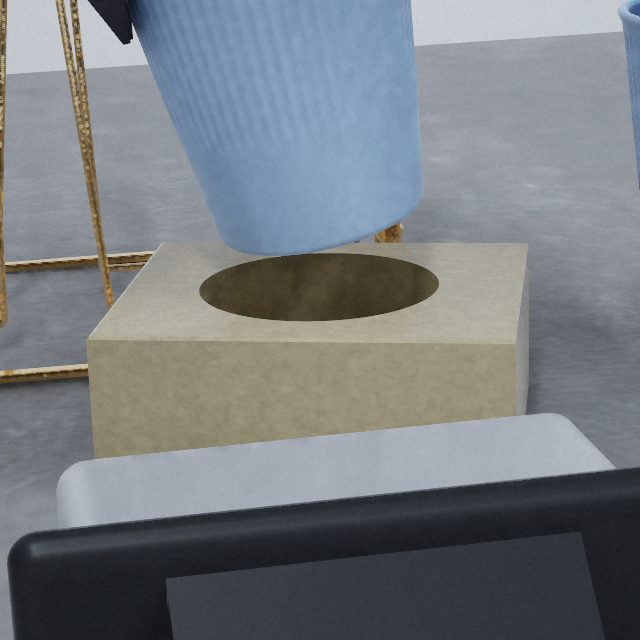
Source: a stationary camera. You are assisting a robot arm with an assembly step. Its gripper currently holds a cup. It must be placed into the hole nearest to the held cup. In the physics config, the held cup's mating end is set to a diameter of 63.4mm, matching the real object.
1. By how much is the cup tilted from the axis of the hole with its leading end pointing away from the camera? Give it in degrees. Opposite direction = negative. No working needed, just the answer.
5
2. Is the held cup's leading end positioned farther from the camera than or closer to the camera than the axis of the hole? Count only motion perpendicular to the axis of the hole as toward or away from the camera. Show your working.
Leading end at (321, 215), hole at (319, 285)
Gap along the axis ≈ 17.9 mm
Pushed straight in, it lands at (324, 278)
Its miss has a component of 6.6 px farther from the camera
Scale that way ≈ 1.04 px/mm
Offset = 6.6 / 1.04 = 6.3 mm
=> Farther
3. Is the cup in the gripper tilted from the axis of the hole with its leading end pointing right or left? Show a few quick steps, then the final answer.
Leading end at (321, 215)
50 mm back along its center line: (280, 38)
If it were straight, that would be at (315, 30)
The difference has a component of 35.0 px left
At about 3.83 px/mm, that's 35.0 / 3.83 = 9.1 mm
Its rear end leans asin(9.1 / 50) = 10° that way, so its leading end points right
=> Right
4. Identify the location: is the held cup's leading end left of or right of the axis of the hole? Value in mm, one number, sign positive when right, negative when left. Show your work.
Leading end at (321, 215), hole at (319, 285)
Gap along the axis ≈ 17.9 mm
Pushed straight in, it lands at (324, 278)
Its miss has a component of 5.3 px right
Scale that way ≈ 3.69 px/mm
Offset = 5.3 / 3.69 = 1.4 mm
=> 1.4
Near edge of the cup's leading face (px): (325, 251)
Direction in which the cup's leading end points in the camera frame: [0.21, 0.90, 0.38]
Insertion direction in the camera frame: [0.03, 0.95, 0.30]
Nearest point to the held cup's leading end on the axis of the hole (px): (316, 221)
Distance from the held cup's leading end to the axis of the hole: 6.5 mm
